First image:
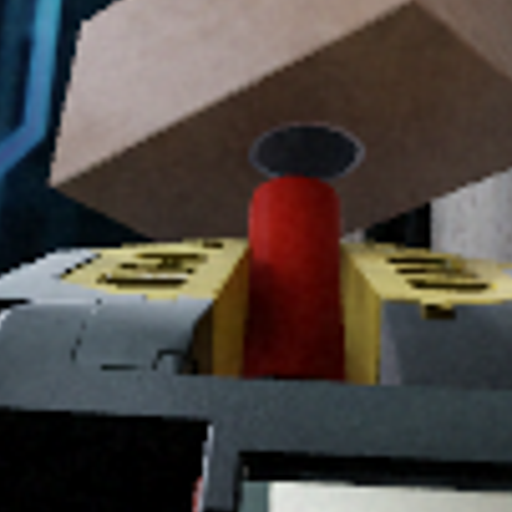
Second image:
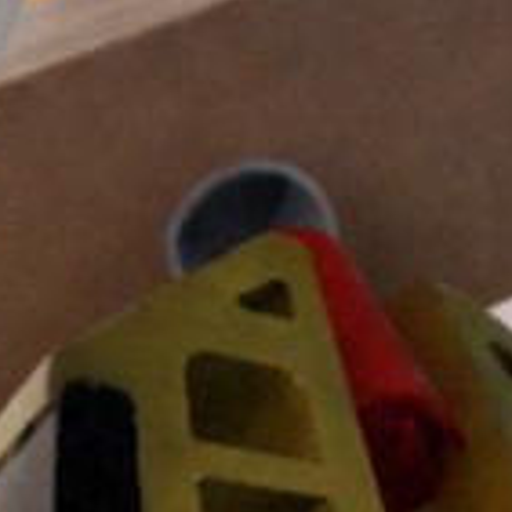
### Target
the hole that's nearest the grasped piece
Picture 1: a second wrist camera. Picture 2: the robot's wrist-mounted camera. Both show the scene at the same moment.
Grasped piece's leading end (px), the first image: (296, 202)
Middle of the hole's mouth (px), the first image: (306, 153)
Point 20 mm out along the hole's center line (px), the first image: (308, 262)
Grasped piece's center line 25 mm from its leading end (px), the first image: (293, 349)
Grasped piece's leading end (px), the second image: (286, 287)
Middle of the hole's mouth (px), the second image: (253, 241)
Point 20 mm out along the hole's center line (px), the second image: (298, 312)
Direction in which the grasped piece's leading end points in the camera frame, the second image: [-0.30, -0.38, 0.88]
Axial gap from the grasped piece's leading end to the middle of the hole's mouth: 10 mm
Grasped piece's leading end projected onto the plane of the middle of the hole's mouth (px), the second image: (265, 253)
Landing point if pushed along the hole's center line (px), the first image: (295, 150)

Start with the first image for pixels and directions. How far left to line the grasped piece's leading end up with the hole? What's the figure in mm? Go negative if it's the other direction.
-2

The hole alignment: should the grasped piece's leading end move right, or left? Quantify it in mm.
Right, 2 mm

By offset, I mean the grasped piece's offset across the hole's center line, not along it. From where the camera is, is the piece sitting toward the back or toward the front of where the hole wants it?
front

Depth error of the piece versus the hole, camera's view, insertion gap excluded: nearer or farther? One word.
nearer

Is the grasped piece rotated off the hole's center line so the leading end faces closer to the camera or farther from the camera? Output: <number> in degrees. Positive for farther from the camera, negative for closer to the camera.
5

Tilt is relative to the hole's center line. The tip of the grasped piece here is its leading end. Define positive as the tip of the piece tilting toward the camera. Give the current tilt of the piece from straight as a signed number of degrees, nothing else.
-5
